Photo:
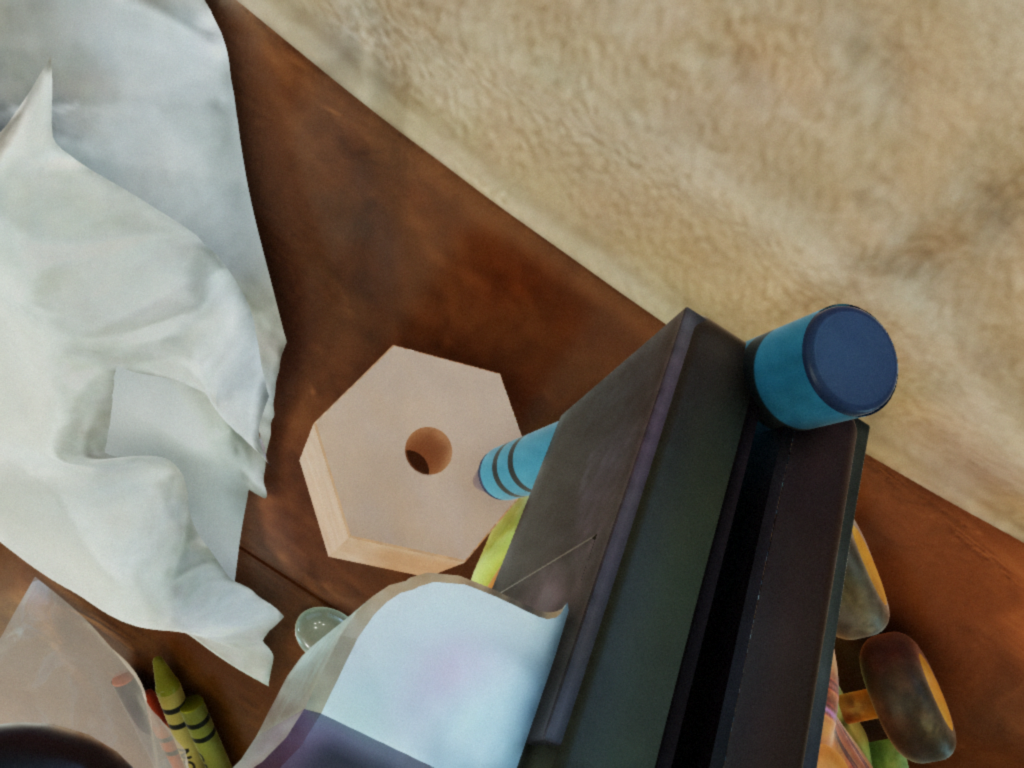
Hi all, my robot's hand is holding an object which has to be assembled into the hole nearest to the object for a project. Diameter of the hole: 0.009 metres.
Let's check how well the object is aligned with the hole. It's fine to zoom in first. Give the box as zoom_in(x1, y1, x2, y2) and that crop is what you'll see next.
zoom_in(330, 400, 610, 680)
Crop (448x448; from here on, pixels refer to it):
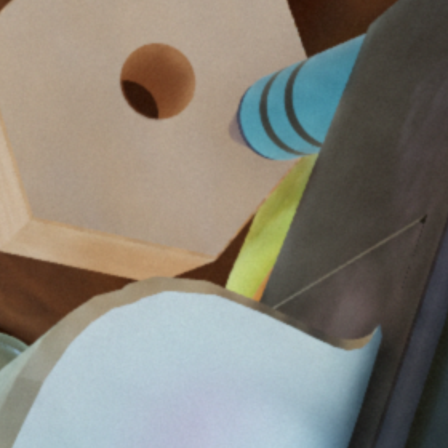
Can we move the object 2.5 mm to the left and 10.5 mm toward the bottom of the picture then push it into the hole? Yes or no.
No. That move goes the wrong way. Tilt the object's tail end 5° toward the top of the picture, pivoting on its leading end. Shift the object 2.5 mm to the left and 10.5 mm toward the top of the picture. Then push it straight in.
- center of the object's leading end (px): [240, 129]
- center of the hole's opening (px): [158, 81]
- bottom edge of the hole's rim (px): [157, 119]
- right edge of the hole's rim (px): [196, 83]
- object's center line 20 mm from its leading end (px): [310, 107]
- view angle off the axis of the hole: 17°
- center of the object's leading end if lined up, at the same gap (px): [217, 22]
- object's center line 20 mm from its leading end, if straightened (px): [303, 87]
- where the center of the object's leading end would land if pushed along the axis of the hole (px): [177, 173]
